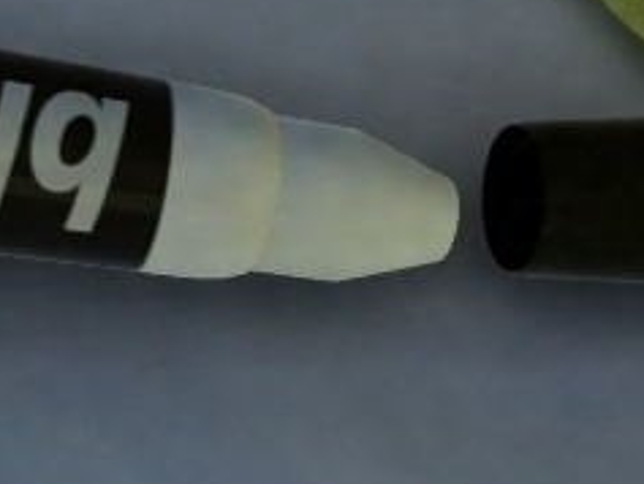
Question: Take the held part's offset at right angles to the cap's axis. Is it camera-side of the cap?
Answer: Yes.

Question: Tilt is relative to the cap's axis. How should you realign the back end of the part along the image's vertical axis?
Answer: Tilt it down

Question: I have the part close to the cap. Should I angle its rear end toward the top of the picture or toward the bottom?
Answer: Bottom

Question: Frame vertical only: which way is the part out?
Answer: Toward the bottom

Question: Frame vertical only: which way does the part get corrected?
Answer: Toward the top

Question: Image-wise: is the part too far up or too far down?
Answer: Too far down
